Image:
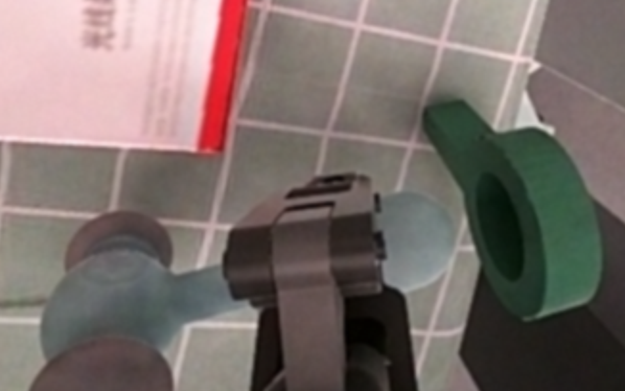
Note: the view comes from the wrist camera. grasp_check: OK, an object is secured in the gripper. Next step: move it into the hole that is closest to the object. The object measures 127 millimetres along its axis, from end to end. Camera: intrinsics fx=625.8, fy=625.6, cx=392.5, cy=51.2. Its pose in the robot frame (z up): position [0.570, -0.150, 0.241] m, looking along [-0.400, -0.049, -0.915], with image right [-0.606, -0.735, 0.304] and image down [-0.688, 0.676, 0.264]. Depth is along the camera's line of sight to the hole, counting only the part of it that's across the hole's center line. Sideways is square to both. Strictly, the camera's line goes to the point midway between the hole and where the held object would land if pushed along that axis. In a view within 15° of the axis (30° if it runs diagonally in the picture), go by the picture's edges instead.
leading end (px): (453, 226)
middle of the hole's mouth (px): (498, 225)
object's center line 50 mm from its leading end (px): (309, 263)
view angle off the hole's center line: 68°
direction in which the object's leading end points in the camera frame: [0.95, -0.16, 0.28]
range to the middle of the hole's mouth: 22.3 cm
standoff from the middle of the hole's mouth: 14.1 mm
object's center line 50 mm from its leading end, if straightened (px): (309, 263)
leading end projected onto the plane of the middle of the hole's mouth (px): (490, 217)
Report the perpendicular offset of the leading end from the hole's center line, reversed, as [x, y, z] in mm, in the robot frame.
[0.0, 0.0, 5.6]
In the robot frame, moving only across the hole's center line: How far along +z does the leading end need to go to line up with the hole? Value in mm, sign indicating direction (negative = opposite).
5.6
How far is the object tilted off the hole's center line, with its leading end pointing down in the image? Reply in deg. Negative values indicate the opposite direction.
0
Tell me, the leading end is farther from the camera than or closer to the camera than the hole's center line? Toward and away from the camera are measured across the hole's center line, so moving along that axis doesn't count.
farther
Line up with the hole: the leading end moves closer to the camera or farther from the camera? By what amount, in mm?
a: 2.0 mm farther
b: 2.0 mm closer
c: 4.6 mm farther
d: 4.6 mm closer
d
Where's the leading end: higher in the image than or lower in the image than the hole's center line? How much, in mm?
higher, 3.2 mm
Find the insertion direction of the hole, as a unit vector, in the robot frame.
[-0.58, -0.82, 0.00]
